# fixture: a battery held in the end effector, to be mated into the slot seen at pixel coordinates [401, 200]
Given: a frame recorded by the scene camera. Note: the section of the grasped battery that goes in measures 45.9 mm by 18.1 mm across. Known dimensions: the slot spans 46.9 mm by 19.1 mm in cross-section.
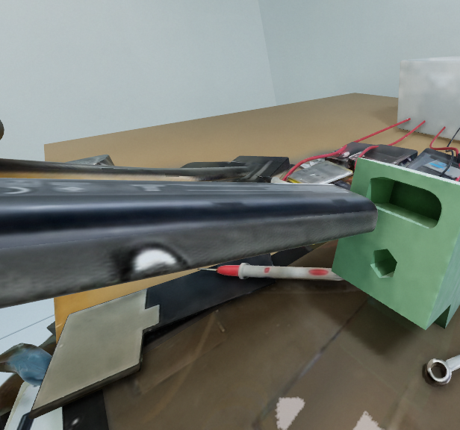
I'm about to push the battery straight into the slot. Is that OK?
Not yet. Tilt the battery's rear end 4 degrees nearer to the camera, pivoting on its leading end. Shift the battery 2.2 mm toward the top of the picture and 27.7 mm nearer to the camera. Then slide it straight in.
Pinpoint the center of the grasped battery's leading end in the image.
[347, 205]
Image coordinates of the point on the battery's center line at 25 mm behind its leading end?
[314, 208]
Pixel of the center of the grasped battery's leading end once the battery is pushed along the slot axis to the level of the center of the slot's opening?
[361, 205]
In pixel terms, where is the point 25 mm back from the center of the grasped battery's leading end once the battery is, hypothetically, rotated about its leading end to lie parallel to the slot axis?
[316, 206]
